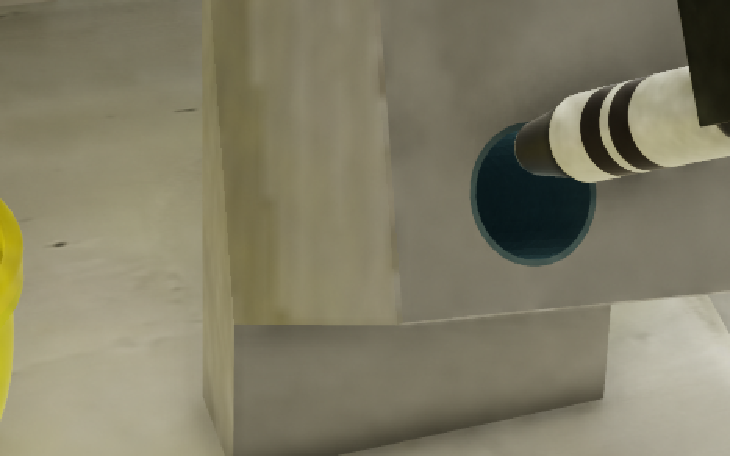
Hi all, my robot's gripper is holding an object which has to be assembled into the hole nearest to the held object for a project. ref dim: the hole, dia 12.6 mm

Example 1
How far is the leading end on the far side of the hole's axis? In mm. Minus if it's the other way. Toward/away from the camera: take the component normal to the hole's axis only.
-6
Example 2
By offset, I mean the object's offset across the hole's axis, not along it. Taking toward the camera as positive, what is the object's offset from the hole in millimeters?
6 mm
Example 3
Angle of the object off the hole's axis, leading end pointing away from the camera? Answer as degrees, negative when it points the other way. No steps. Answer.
-4
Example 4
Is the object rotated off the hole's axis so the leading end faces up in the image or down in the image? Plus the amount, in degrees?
Down, 3°
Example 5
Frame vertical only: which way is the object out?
Toward the top
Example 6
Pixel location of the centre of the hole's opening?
(534, 194)
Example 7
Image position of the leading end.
(532, 149)
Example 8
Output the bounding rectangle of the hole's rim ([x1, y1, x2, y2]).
[475, 128, 590, 259]
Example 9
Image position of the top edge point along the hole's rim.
(526, 128)
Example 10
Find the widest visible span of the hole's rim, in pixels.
132 px
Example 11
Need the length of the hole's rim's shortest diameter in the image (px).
114 px
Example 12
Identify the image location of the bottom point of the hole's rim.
(541, 259)
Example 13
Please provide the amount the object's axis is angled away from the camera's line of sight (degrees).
34°
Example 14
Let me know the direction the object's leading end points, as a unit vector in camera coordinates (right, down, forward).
[-0.58, 0.10, 0.81]
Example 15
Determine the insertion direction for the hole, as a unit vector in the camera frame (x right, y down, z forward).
[-0.53, 0.04, 0.85]
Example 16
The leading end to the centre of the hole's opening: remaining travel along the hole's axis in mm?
11 mm
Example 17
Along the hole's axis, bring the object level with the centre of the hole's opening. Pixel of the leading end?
(476, 156)
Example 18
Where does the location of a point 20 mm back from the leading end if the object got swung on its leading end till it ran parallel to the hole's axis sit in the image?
(650, 134)
